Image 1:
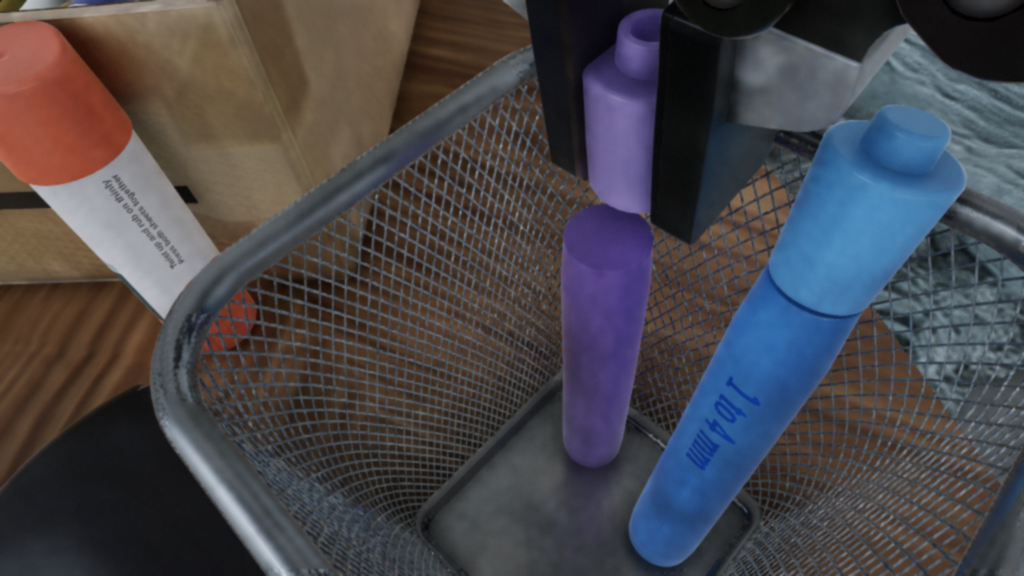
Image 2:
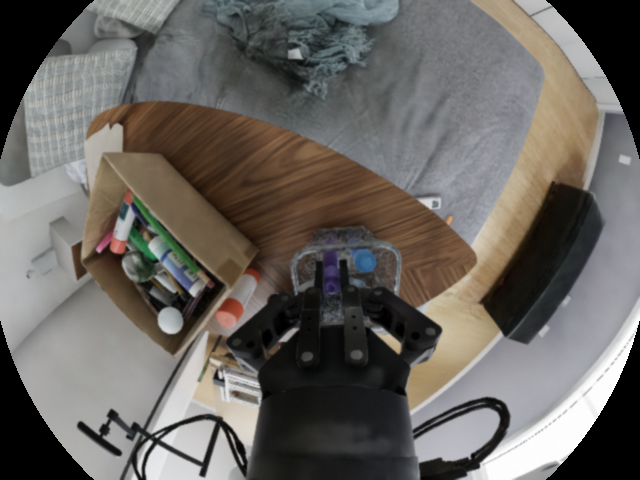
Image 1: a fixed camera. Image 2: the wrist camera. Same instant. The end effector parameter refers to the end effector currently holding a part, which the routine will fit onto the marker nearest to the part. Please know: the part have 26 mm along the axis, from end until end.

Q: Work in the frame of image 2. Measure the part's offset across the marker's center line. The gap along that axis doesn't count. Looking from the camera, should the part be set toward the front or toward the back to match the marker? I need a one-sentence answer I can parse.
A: It should be set toward the back.
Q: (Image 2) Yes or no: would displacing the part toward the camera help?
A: No
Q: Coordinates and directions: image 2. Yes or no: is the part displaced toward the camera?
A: Yes
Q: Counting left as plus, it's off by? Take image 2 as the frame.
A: -2.1 mm
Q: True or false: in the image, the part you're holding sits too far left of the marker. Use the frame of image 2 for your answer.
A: False
